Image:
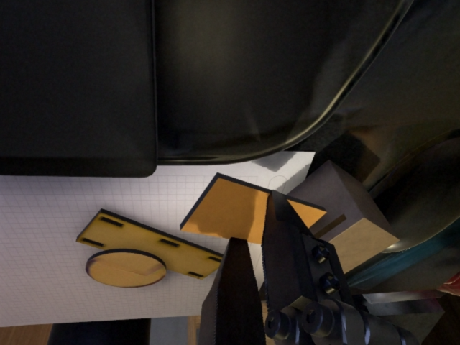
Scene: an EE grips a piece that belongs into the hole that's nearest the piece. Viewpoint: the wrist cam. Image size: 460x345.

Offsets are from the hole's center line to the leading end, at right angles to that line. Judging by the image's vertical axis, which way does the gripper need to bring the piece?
Up
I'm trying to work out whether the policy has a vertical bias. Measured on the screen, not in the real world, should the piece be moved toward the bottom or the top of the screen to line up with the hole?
Top
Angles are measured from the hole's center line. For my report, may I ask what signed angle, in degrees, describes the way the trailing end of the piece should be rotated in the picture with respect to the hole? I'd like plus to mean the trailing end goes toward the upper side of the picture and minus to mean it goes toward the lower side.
+9°
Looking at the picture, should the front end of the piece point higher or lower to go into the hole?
lower
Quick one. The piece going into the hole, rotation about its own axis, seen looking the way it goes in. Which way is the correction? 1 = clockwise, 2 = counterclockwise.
1
